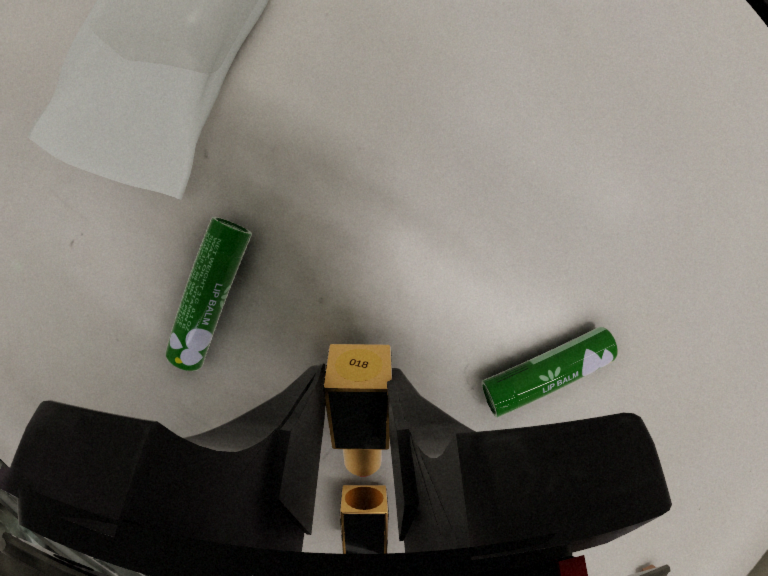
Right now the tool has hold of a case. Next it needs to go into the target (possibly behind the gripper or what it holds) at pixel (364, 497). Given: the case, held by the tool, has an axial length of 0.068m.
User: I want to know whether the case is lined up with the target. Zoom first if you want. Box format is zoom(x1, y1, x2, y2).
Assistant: zoom(260, 340, 480, 560)
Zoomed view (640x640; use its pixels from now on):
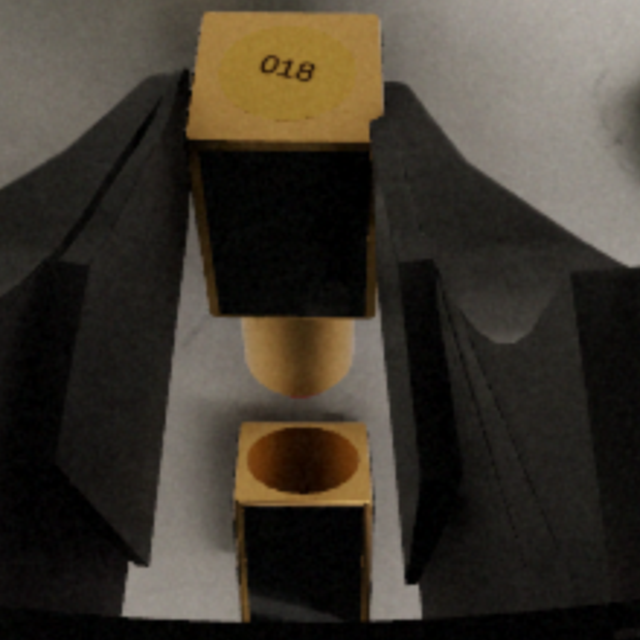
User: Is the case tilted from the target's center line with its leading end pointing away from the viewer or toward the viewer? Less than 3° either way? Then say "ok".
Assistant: Away
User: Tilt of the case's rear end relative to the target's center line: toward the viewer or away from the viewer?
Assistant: Toward
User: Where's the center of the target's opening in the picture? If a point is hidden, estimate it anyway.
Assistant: x=303, y=459
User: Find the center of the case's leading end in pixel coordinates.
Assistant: x=299, y=367
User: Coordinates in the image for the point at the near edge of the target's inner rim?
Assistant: x=303, y=494
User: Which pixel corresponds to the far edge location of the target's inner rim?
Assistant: x=302, y=426
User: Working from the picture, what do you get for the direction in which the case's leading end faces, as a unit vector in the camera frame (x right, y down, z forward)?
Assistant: [-0.02, 0.85, 0.53]
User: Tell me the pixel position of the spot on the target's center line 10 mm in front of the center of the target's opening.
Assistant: x=302, y=414
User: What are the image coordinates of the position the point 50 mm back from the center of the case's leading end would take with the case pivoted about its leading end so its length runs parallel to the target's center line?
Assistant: x=297, y=85
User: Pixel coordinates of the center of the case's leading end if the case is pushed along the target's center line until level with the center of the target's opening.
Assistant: x=301, y=461
